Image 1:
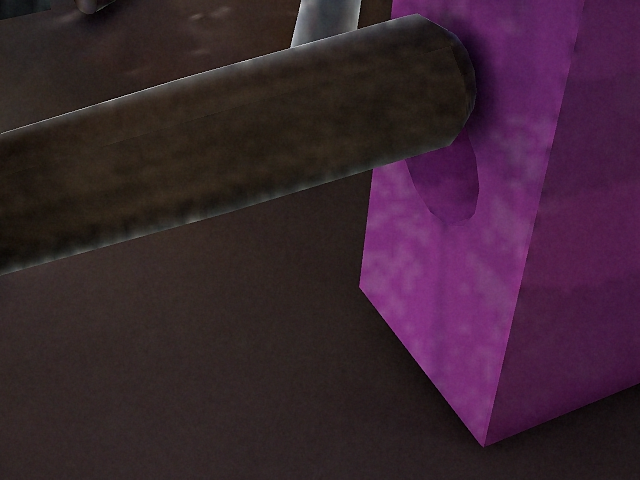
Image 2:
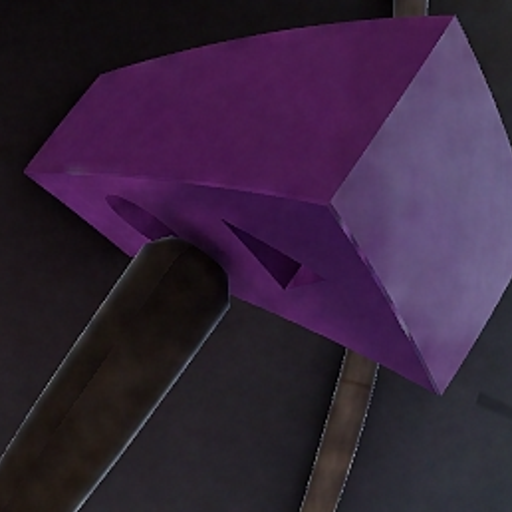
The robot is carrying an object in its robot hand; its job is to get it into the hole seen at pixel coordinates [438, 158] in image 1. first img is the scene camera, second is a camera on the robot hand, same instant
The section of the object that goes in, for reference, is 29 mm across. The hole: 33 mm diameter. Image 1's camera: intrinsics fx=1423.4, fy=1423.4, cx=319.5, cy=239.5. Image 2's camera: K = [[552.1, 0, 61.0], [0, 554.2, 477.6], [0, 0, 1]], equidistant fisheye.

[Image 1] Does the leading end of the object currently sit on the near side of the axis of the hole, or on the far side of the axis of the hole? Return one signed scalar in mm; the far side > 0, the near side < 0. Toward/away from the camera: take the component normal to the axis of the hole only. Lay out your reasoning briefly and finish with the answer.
Image 1: leading end at x=449, y=74, hole at x=438, y=158
Image 2: leading end at x=198, y=258, hole at x=148, y=226
Let g be the gap along the axis, d the offset away from image 1's camera, and s the offset downward in image 1
s ≈ -16.9 mm
In image 1 it looks -7.5 mm out along the axis: 0.88 g + 0.47 d + 0.01 s = -7.5
In image 2 it looks 16.2 mm across the axis (right is positive): -0.96 d + 0.29 s = 16.2
Solving: g = 3.4 mm, d = -22.0 mm
=> -22.0
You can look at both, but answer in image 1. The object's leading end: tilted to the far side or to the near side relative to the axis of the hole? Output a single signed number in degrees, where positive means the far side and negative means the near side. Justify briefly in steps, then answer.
If it were straight, the object would be seen about 60° from end-on
It's seen about 60° from end-on
Its rear end leans 60 - 60 = 0°
=> 0
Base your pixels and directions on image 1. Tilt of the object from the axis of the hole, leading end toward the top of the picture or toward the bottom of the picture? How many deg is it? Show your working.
Leading end at x=449, y=74
50 mm back along its center line: x=239, y=135
If it were straight, that would be at x=237, y=134
The difference has a component of 0.6 px toward the bottom of the picture
At about 5.07 px/mm, that's 0.6 / 5.07 = 0.1 mm
Its rear end leans asin(0.1 / 50) = 0° that way
=> 0°
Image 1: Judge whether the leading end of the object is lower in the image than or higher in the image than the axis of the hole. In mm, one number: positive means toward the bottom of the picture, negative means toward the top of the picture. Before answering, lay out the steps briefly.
Leading end at x=449, y=74, hole at x=438, y=158
Gap along the axis ≈ 3.7 mm
Pushed straight in, it lands at x=464, y=70
Its miss has a component of 77.0 px toward the top of the picture
Scale that way ≈ 4.55 px/mm
Offset = 77.0 / 4.55 = 16.9 mm
=> -16.9
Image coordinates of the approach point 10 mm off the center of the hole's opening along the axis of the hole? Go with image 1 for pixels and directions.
x=401, y=169
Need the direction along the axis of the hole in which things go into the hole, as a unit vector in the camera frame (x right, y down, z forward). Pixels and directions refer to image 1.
[0.88, -0.29, 0.39]
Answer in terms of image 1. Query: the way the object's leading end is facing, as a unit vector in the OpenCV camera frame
[0.87, -0.29, 0.40]
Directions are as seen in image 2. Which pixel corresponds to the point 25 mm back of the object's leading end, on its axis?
x=146, y=330
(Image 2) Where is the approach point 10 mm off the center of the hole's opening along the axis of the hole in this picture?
x=129, y=251
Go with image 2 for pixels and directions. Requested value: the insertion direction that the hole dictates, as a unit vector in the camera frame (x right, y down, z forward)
[0.58, -0.78, -0.24]
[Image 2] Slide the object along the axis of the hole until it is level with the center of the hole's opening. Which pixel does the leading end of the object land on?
x=206, y=248
